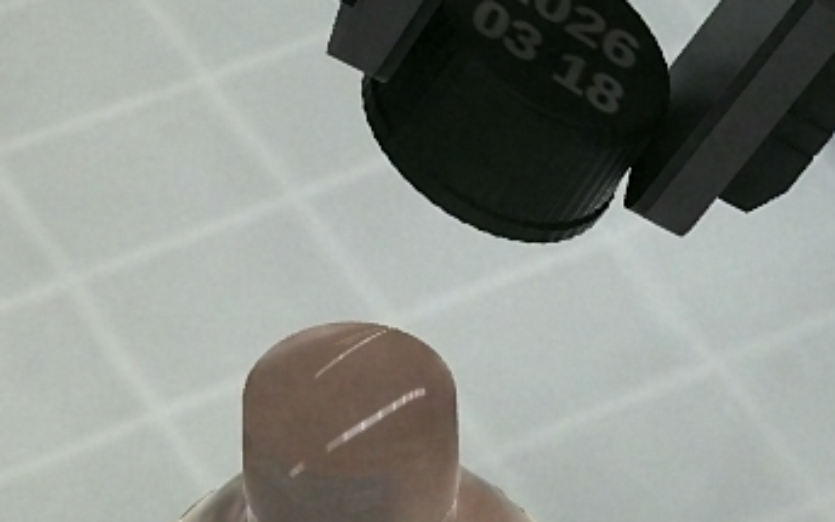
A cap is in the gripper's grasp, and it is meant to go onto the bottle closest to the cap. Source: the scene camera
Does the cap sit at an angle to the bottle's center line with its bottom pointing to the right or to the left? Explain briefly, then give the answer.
Bottom at (485,136)
10 mm back along its center line: (529,76)
If it were straight, that would be at (486,68)
The difference has a component of 43.1 px to the right
At about 9.34 px/mm, that's 43.1 / 9.34 = 4.6 mm
Its back end leans asin(4.6 / 10) = 27° that way, so its bottom points to the left
Answer: Left

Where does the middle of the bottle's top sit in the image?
(349,398)

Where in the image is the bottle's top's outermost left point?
(240,399)

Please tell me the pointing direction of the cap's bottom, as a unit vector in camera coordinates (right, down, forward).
[-0.51, 0.61, 0.61]

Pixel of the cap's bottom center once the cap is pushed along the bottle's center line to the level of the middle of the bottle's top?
(484,396)

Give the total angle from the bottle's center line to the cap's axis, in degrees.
27°
